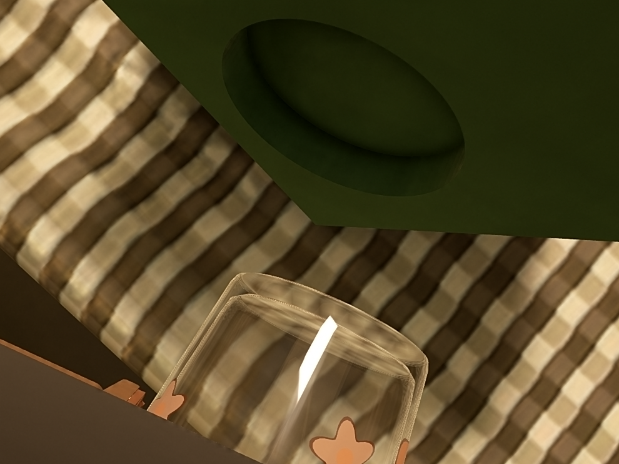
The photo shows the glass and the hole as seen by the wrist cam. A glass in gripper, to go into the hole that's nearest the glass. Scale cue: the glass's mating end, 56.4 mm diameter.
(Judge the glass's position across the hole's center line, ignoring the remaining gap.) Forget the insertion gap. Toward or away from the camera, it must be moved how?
Toward the camera
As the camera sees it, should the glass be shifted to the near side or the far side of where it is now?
the near side
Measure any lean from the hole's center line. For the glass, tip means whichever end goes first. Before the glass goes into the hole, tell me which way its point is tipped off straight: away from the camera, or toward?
Toward
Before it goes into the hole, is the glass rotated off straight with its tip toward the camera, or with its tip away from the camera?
It's rotated with its tip toward the camera.
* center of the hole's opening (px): (338, 119)
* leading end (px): (331, 318)
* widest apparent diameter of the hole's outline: 264 px
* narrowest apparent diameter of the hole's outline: 144 px
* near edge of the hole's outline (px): (367, 38)
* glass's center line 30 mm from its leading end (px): (281, 430)
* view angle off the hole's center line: 58 deg
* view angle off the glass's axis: 79 deg
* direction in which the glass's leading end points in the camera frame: [0.41, -0.87, 0.28]
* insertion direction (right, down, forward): [0.41, -0.83, 0.38]
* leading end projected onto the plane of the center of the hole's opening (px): (380, 209)
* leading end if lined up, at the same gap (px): (275, 242)
